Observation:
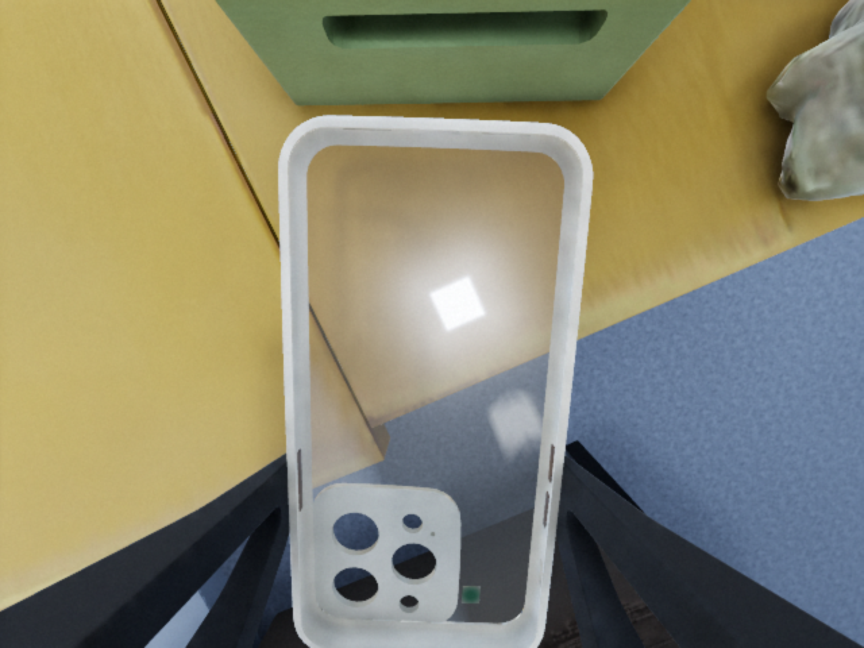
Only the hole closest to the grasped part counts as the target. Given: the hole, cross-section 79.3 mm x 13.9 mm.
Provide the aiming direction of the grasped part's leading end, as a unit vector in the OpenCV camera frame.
[0.03, -0.98, -0.17]
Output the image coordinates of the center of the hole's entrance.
(463, 30)
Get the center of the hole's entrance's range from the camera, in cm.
13.5 cm
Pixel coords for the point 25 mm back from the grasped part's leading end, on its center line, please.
(432, 229)
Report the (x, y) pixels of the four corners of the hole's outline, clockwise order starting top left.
(318, 16), (612, 9), (590, 43), (332, 49)
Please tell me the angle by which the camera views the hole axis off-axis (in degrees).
58
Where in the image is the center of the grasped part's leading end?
(436, 122)
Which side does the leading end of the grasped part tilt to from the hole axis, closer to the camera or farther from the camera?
closer
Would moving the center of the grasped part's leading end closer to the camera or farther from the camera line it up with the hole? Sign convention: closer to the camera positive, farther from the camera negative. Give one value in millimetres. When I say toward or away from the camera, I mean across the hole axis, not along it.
-22
